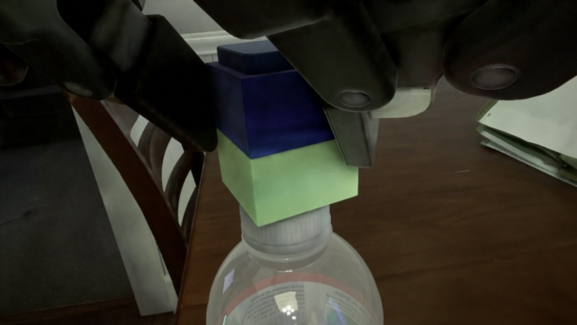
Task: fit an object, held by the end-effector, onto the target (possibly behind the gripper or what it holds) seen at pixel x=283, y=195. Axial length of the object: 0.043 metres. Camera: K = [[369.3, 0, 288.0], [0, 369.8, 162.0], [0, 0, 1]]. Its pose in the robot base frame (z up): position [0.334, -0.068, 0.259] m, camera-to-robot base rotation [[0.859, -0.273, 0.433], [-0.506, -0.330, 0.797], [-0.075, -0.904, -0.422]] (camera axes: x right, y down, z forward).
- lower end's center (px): (286, 188)
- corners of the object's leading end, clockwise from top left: (221, 181), (306, 159), (358, 195), (257, 228)
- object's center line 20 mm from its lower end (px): (281, 127)
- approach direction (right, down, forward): [0.07, 0.90, 0.42]
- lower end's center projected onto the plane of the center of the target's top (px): (286, 191)
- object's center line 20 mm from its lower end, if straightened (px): (280, 127)

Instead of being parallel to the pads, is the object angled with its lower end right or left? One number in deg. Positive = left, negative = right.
0

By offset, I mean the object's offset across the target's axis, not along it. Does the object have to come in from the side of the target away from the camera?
Yes

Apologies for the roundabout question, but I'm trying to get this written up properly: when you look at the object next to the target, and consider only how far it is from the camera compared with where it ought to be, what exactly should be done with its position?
Move it closer to the camera

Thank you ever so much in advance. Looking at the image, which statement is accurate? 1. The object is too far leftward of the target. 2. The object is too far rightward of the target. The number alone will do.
2

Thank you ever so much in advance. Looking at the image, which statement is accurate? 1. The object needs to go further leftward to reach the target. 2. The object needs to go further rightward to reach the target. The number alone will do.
1

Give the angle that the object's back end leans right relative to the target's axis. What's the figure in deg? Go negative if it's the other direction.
1

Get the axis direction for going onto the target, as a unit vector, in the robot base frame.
[0.00, 0.00, -1.00]

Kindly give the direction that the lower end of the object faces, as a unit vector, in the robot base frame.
[-0.02, -0.01, -1.00]

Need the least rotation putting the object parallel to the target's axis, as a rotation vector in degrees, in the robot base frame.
[1, -1, 0]

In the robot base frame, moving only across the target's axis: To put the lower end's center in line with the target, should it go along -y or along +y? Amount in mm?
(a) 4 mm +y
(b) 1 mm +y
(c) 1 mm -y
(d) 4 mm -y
c

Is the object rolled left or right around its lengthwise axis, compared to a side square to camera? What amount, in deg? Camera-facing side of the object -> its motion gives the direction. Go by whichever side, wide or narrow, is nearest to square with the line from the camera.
right, 24°
